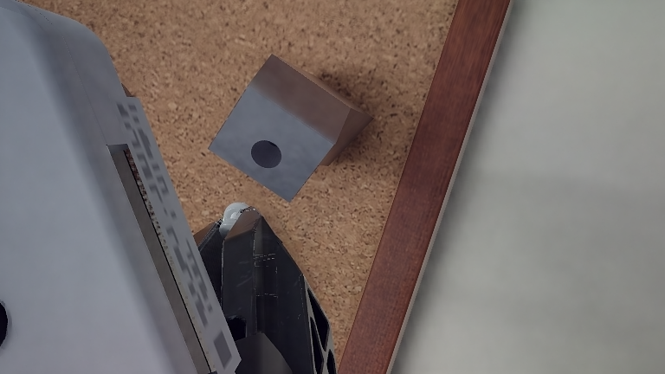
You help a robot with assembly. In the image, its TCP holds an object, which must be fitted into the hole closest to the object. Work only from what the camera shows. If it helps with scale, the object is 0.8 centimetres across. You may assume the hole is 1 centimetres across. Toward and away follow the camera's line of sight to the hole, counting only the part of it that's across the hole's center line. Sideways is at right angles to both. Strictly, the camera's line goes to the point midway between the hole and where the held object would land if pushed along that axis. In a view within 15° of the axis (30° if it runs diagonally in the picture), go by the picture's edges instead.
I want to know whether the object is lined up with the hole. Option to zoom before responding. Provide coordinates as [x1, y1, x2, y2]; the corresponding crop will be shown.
[210, 80, 350, 220]
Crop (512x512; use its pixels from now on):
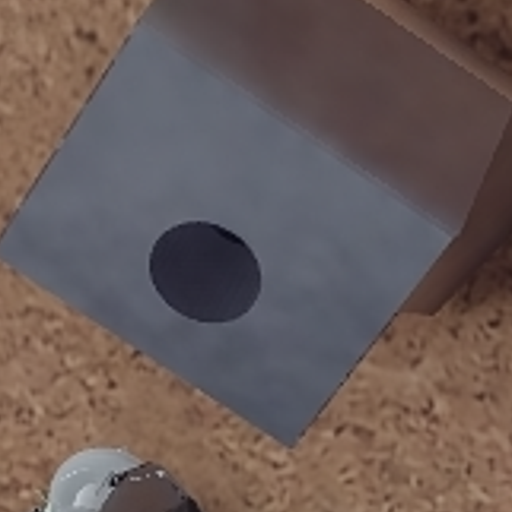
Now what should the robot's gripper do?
Swing the object's back end 3° to the left and 17° away from the viewer, pivoting on its leading end. Shift the object 1.4 mm to the left and 0.8 mm away from the viewer. Then slide it straight in.
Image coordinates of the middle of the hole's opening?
[205, 273]
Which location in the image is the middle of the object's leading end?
[125, 445]
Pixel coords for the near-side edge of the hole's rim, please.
[229, 230]
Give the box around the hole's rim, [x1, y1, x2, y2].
[149, 221, 261, 323]
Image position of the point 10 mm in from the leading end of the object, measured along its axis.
[107, 490]
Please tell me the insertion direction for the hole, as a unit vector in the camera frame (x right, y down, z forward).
[0.20, -0.51, 0.84]
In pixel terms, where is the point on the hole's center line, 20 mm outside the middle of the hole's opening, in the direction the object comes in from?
[135, 391]
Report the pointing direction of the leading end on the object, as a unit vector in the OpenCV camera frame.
[0.01, -0.31, 0.95]
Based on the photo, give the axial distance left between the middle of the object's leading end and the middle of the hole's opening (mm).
28.0 mm
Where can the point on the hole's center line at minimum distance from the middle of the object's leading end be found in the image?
[104, 443]
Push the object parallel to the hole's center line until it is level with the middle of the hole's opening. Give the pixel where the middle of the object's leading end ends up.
[223, 274]
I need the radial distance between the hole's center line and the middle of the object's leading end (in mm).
1.7 mm
